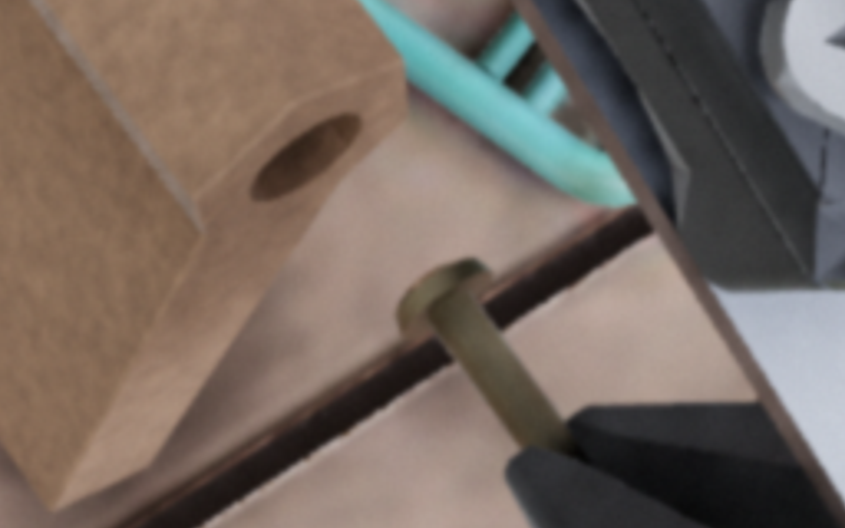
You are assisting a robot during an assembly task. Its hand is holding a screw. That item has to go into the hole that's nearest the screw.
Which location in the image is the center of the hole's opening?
(306, 157)
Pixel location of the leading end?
(428, 279)
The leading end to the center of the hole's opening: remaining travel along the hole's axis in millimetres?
15.0 mm
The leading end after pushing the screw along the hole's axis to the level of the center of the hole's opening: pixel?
(333, 153)
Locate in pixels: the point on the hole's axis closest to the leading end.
(402, 286)
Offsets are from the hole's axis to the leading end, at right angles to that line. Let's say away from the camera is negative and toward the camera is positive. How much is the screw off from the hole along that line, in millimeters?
-3.7 mm
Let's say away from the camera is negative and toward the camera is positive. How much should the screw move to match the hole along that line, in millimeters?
+3.7 mm
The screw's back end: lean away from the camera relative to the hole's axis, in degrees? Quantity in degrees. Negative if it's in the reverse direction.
1.0
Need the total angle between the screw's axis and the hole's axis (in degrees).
1.3 degrees
